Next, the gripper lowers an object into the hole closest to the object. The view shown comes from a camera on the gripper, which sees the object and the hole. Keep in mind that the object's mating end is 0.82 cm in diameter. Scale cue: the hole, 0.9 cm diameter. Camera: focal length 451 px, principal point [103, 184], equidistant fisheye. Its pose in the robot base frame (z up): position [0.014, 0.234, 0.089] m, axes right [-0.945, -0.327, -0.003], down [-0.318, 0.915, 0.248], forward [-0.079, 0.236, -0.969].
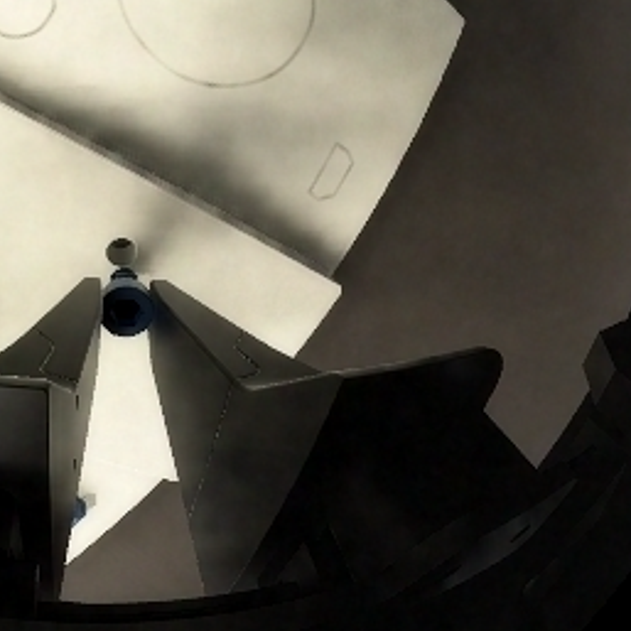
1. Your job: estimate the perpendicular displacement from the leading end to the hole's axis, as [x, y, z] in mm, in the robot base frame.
[2.6, -6.1, 0.0]

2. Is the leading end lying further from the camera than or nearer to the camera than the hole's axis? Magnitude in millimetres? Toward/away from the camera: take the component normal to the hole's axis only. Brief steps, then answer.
Leading end at [123, 280], hole at [121, 252]
Gap along the axis ≈ 5.2 mm
Pushed straight in, it lands at [123, 272]
Its miss has a component of 20.1 px further from the camera
Scale that way ≈ 3.05 px/mm
Offset = 20.1 / 3.05 = 6.6 mm
So: Further, 6.6 mm

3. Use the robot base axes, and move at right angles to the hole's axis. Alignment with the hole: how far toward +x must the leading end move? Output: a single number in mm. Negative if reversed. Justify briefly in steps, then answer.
Move to the right ≈ 0.1 mm, along [-0.91, -0.42, 0.00]
Move further from the camera ≈ -6.6 mm, along [-0.42, 0.91, 0.00]
x: 0.1 × -0.91 + -6.6 × -0.42 = 2.7 mm
So: 2.7

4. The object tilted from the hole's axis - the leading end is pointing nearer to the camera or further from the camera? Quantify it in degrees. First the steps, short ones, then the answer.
Leading end at [123, 280]
20 mm back along its center line: [125, 301]
If it were straight, that would be at [126, 316]
The difference has a component of 13.7 px nearer to the camera
At about 3.45 px/mm, that's 13.7 / 3.45 = 4.0 mm
Its back end leans asin(4.0 / 20) = 12° that way, so its leading end points further from the camera
So: Further, 12 deg

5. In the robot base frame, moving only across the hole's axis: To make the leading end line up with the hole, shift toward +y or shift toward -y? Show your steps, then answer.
Move to the right ≈ 0.1 mm, along [-0.91, -0.42, 0.00]
Move further from the camera ≈ -6.6 mm, along [-0.42, 0.91, 0.00]
y: 0.1 × -0.42 + -6.6 × 0.91 = -6.0 mm
So: -y

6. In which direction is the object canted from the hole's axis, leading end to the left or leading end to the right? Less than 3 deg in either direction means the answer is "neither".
neither

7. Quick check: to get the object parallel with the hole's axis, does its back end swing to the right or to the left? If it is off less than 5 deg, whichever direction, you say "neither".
neither

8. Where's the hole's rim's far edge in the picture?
[122, 266]

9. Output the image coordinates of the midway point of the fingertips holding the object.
[118, 298]

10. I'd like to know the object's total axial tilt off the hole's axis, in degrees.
11 deg
